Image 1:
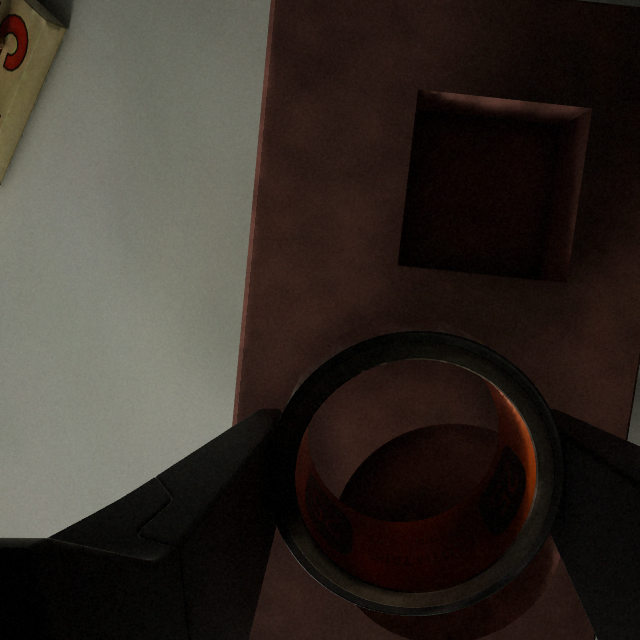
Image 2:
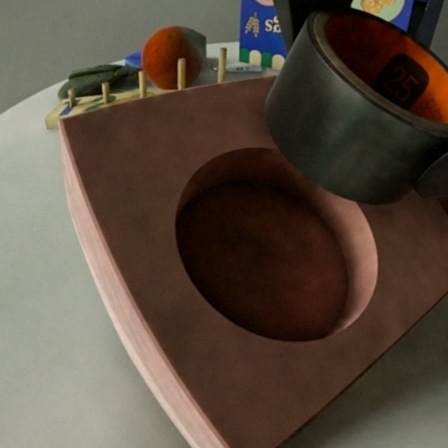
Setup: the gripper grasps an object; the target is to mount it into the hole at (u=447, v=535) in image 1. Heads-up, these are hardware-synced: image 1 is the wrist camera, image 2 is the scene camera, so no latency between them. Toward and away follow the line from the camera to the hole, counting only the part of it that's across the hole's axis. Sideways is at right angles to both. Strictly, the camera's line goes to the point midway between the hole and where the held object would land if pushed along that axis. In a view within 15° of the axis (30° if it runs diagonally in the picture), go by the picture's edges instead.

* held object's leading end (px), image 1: [402, 431]
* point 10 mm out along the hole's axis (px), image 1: [458, 558]
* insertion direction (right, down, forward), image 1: [0.00, -0.10, 0.99]
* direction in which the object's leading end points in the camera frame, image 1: [0.05, -0.10, 0.99]
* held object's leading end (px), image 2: [346, 134]
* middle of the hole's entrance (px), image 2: [285, 234]
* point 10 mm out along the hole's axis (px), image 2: [302, 213]
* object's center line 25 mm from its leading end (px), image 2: [399, 65]
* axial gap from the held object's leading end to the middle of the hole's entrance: 0.0115 m
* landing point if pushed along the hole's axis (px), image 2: [326, 159]
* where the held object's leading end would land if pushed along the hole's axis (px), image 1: [394, 416]
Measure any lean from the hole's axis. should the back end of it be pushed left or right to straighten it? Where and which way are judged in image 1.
right
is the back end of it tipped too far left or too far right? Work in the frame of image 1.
left
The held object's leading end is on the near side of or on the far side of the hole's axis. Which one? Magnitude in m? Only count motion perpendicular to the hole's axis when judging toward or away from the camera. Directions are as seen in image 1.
near side, 0.0298 m
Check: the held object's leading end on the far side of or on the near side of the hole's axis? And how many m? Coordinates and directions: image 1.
near side, 0.0298 m
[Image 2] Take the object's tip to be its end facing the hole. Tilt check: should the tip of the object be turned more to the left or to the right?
left
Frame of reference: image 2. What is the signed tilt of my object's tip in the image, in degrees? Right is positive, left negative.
3°
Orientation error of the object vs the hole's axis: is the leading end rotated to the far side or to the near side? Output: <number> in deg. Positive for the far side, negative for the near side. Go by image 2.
-1
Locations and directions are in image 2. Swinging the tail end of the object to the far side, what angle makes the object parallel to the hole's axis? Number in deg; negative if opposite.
-1
